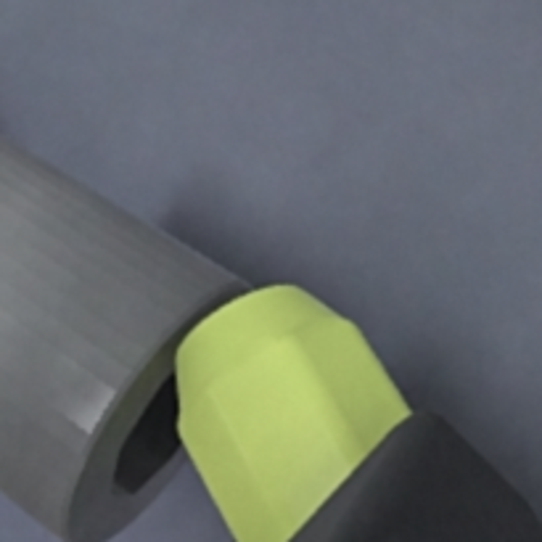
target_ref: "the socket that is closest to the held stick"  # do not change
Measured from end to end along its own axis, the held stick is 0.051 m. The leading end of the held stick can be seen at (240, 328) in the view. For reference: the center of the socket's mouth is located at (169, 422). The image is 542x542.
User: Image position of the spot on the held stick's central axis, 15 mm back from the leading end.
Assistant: (320, 465)
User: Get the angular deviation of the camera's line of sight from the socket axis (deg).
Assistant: 74°
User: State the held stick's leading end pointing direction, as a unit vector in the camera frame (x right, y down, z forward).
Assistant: [-0.48, -0.80, 0.36]
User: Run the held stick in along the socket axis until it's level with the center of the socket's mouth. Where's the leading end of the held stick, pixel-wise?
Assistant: (206, 307)
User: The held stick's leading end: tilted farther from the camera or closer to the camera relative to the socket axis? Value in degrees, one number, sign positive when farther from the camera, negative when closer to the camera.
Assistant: 7
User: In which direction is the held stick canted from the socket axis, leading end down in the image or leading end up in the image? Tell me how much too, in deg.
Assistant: up, 26°
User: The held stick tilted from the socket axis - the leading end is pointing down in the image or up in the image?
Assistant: up
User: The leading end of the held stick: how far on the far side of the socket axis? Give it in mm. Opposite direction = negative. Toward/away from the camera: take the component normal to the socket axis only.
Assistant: -11
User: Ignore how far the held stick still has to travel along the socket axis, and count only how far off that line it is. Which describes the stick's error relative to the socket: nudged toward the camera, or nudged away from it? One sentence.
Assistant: It's nudged toward the camera.
